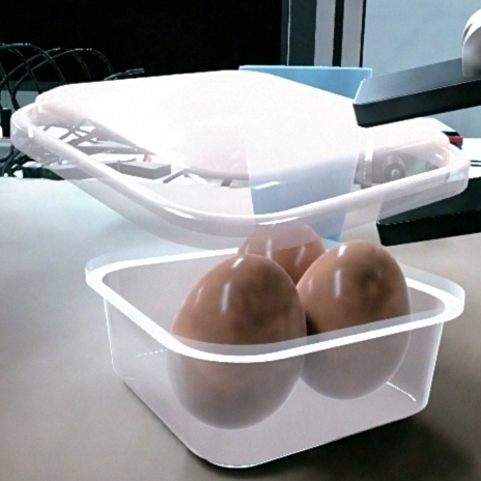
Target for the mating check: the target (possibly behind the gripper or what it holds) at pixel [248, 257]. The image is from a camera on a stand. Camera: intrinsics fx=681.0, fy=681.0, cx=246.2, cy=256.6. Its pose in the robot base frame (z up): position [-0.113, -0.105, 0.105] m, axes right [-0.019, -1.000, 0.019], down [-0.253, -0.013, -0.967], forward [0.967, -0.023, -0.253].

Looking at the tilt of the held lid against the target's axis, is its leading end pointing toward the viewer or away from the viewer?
away

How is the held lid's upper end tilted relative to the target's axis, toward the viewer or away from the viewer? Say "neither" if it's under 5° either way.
toward

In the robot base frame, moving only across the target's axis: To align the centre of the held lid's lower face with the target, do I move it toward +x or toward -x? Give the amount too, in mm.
+x, 3.4 mm

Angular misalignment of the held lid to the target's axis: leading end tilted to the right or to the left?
left

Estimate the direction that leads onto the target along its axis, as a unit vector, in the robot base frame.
[0.00, 0.00, -1.00]

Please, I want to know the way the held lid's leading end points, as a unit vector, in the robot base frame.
[0.20, 0.06, -0.98]

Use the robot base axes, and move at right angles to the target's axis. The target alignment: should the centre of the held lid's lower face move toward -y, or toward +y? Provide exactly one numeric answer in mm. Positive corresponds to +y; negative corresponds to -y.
-3.7

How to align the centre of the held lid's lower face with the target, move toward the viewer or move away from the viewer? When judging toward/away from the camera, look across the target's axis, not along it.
away

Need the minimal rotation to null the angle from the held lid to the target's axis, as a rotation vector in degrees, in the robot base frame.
[-3, 12, 0]

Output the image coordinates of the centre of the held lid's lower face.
[238, 153]

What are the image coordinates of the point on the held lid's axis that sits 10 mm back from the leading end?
[240, 117]

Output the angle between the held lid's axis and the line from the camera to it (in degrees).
72°

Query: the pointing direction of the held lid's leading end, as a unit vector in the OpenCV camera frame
[-0.08, 0.89, 0.44]

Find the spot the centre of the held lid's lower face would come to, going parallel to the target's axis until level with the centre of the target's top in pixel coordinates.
[236, 260]

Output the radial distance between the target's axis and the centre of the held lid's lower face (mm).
5.0 mm
